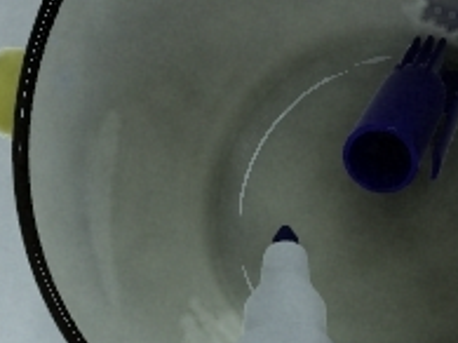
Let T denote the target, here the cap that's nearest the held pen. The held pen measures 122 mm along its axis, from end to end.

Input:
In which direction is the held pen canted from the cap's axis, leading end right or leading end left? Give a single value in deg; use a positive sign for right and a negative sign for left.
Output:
-20
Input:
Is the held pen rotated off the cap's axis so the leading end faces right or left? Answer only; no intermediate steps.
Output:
left
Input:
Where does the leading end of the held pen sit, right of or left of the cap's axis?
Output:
left
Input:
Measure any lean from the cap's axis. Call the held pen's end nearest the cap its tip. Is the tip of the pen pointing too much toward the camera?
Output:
No
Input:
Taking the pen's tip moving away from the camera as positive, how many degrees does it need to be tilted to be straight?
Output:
-8°
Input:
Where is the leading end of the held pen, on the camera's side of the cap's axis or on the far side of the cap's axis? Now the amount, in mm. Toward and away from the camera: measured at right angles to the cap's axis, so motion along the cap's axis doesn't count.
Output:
camera's side, 5 mm
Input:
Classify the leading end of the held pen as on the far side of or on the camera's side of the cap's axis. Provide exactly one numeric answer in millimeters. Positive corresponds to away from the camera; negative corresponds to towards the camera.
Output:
-5
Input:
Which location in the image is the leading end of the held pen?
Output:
(285, 228)
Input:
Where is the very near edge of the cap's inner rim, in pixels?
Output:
(394, 135)
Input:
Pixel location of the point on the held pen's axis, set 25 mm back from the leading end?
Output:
(284, 338)
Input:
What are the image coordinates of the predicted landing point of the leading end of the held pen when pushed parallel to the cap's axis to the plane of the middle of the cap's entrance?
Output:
(351, 119)
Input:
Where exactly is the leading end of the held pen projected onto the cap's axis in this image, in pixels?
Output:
(320, 271)
